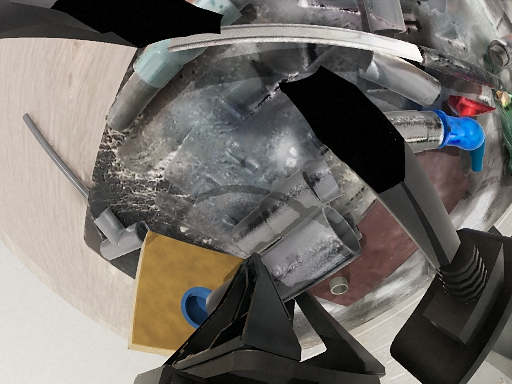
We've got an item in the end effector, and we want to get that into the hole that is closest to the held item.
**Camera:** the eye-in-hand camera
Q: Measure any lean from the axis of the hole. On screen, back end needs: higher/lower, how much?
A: Higher, 4°
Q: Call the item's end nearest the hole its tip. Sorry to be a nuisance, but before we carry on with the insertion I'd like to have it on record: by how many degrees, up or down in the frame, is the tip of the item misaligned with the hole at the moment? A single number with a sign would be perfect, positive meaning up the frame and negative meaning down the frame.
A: +4°
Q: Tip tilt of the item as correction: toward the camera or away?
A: As correction, the tip should be tilted 2° away from the camera.
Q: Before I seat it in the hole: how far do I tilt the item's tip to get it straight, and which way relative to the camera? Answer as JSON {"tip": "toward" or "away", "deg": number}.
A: {"tip": "away", "deg": 2}
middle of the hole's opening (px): (204, 308)
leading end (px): (224, 308)
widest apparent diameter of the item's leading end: 42 px
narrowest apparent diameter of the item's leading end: 32 px
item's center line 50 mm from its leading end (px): (268, 282)
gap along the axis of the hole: 2.4 cm
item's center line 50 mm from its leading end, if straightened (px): (263, 279)
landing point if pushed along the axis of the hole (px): (211, 317)
